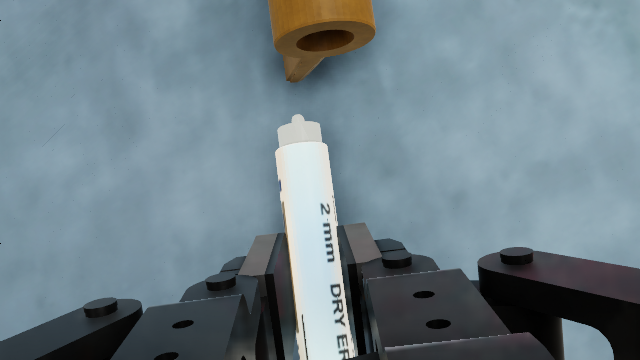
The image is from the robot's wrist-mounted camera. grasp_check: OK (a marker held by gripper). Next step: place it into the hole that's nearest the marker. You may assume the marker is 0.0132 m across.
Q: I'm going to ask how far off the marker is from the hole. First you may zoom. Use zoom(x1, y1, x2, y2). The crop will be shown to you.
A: zoom(140, 0, 490, 350)
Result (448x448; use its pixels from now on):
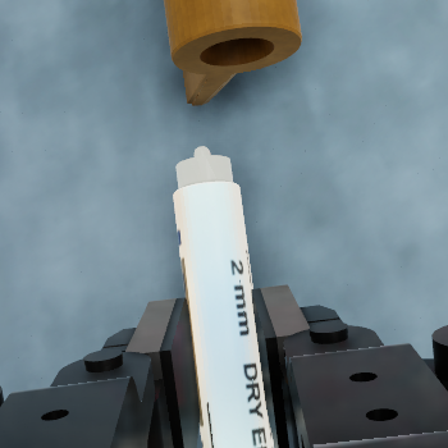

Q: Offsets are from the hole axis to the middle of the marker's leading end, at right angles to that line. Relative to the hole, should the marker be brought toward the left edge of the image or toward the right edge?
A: It should be brought toward the right edge.

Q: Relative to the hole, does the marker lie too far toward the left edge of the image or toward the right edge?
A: It lies too far toward the left edge.
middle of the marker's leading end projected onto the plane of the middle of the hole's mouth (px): (190, 66)
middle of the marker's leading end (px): (201, 146)
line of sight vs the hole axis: 70.4°

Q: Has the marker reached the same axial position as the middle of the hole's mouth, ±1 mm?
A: no
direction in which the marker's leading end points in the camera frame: [-0.12, -0.98, 0.18]
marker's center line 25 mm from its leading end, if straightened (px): (218, 271)

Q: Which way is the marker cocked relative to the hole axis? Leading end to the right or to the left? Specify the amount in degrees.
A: 0.6° right
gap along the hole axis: 16.4 mm
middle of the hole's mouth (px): (237, 52)
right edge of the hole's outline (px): (274, 47)

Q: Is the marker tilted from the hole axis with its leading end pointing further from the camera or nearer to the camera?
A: further

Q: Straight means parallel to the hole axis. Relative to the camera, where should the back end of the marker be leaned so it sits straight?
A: Away from the camera
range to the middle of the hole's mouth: 15.4 cm

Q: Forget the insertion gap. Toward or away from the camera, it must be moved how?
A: Toward the camera

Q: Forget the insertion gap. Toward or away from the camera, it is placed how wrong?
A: Too far away from the camera
